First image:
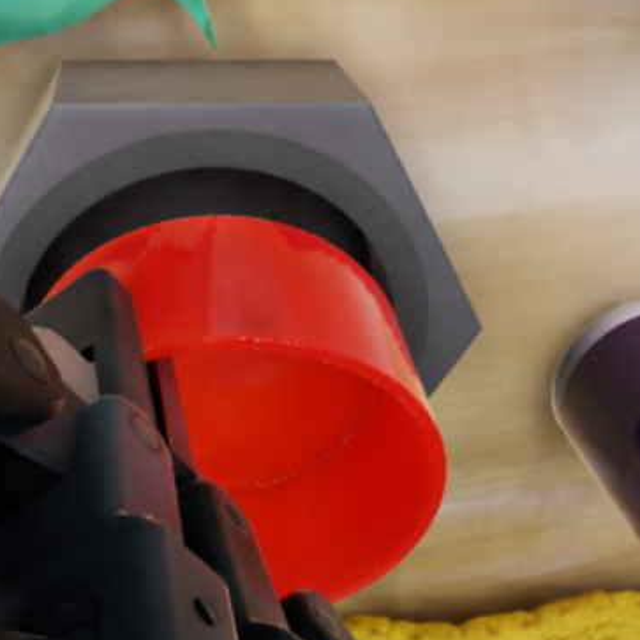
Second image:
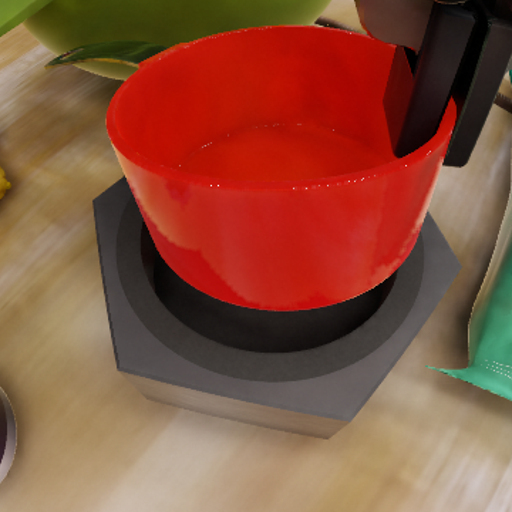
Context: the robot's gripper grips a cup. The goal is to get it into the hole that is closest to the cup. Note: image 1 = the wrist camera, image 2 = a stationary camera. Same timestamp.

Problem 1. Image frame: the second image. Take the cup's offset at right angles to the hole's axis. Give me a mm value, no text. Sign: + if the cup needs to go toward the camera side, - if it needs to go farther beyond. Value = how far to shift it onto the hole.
-1.6
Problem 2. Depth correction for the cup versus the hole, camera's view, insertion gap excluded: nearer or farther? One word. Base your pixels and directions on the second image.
farther
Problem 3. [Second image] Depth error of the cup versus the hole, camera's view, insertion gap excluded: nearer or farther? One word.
nearer
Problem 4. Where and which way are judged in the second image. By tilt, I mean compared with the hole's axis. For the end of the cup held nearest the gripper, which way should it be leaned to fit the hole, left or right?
right
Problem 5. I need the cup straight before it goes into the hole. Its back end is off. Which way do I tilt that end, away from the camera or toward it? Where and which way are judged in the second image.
Toward the camera.
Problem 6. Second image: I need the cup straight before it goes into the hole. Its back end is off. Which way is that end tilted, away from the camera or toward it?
Away from the camera.
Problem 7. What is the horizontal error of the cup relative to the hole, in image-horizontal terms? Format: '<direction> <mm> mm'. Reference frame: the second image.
right 3.0 mm
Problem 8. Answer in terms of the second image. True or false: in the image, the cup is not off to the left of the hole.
True
